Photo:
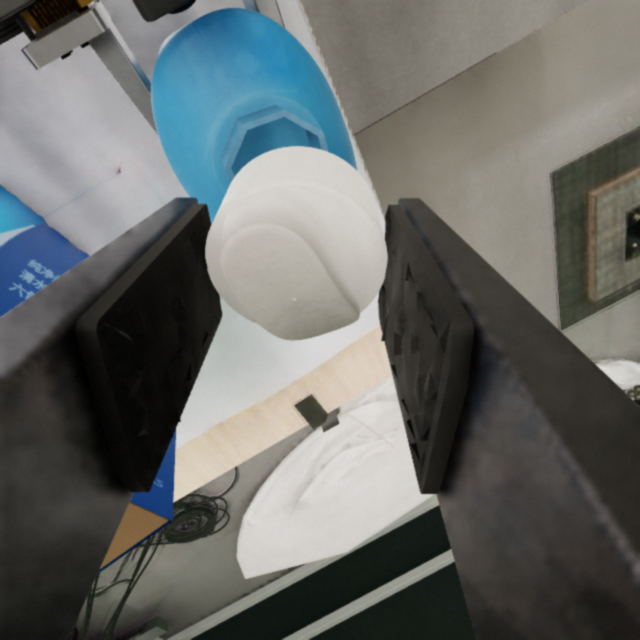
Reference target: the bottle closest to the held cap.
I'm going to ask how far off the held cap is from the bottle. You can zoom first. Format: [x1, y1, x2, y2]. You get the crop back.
[130, 20, 480, 370]
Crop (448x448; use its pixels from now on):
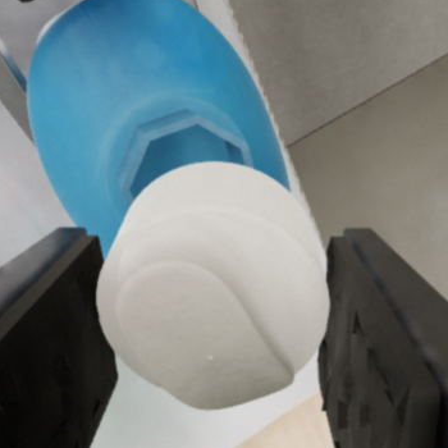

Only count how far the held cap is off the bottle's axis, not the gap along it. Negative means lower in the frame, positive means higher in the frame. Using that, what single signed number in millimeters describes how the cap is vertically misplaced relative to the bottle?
-6 mm

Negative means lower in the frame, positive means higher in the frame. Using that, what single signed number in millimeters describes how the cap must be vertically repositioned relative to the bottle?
+6 mm

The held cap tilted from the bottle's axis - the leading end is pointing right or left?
right

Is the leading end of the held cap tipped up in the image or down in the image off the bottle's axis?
up

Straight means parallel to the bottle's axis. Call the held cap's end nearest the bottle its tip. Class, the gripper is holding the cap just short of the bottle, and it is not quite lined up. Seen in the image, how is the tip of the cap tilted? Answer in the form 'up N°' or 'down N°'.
up 10°

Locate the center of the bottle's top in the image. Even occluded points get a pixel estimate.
(193, 193)

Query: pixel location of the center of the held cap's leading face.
(218, 261)

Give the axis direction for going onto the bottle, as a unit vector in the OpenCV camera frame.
[-0.27, -0.51, 0.82]

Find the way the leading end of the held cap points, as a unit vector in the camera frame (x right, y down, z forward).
[0.01, -0.67, 0.74]

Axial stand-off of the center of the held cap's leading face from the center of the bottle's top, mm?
22 mm

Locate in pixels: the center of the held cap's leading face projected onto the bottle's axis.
(221, 224)

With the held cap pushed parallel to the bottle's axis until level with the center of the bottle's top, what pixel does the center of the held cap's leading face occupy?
(191, 224)

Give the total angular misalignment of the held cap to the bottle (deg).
19
